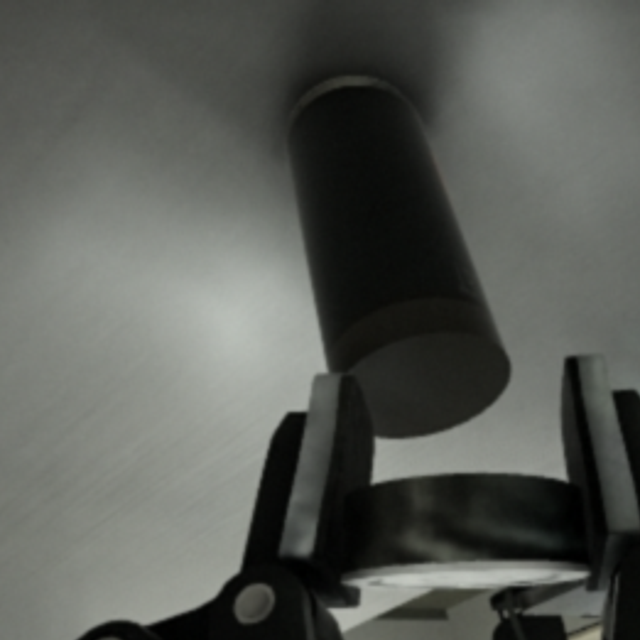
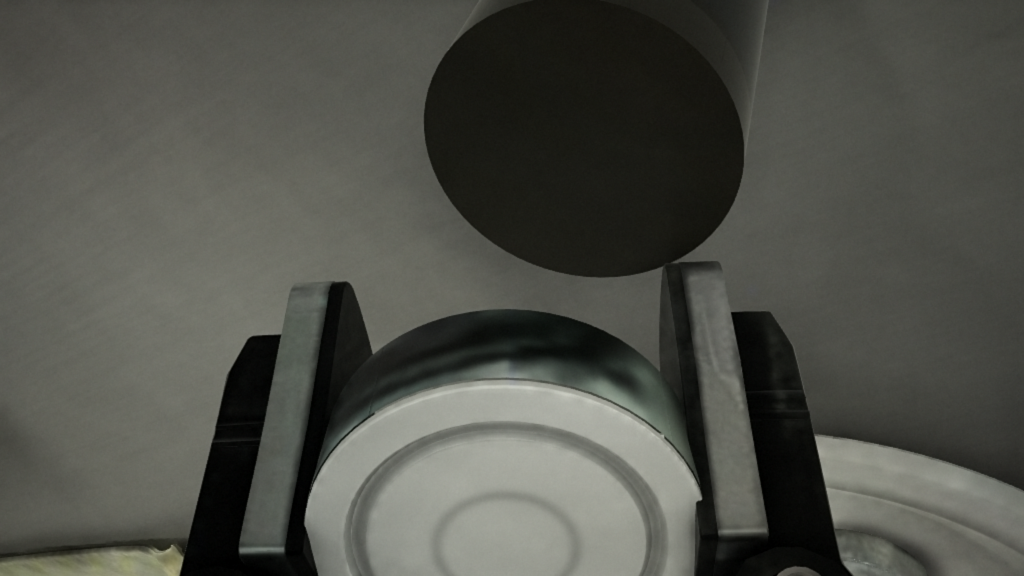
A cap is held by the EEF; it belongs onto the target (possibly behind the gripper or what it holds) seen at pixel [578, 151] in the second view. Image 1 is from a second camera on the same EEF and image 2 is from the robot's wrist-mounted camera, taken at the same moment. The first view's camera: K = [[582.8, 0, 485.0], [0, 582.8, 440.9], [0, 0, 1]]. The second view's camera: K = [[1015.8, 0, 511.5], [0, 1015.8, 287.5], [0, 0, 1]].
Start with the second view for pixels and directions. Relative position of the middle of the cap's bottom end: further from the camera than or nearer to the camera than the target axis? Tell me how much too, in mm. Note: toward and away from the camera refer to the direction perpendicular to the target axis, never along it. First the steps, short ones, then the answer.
The second view: leading end at (508, 465), target at (578, 151)
The first view: leading end at (464, 502), target at (425, 391)
Let g be the gap along the axis, d the offset away from the second view's camera, and s the offset to the right in the second view
s ≈ 4.5 mm
In the second view it looks 34.7 mm out along the axis: 0.57 g + 0.82 d - 0.03 s = 34.7
In the first view it looks 19.7 mm out along the axis: 0.84 g - 0.51 d - 0.17 s = 19.7
Solving: g = 35.3 mm, d = 18.0 mm
Answer: Further, 18.0 mm

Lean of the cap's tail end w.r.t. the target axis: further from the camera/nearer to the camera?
Nearer

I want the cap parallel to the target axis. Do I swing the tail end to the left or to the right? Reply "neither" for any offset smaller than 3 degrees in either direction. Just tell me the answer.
Left
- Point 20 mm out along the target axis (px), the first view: (447, 469)
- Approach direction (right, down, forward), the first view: [-0.27, -0.85, 0.44]
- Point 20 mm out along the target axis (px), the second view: (541, 249)
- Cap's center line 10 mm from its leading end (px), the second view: (506, 529)
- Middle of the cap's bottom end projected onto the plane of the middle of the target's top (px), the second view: (574, 266)
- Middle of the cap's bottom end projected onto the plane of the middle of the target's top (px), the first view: (418, 340)

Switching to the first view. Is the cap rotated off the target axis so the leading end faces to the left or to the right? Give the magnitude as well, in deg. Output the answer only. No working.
Right, 14 degrees
